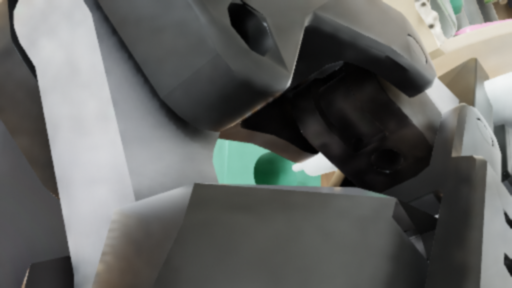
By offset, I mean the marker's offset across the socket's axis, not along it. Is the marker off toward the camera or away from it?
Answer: away
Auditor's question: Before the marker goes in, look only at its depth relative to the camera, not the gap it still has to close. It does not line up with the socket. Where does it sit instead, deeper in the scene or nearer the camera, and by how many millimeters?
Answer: Deeper in the scene, 3.9 mm
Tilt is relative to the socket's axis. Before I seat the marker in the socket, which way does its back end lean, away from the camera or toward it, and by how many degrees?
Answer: Toward the camera, by 3 degrees.
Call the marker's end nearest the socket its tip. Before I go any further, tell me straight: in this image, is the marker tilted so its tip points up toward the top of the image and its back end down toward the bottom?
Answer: Yes
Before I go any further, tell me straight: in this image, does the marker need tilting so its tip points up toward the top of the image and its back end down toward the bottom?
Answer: No
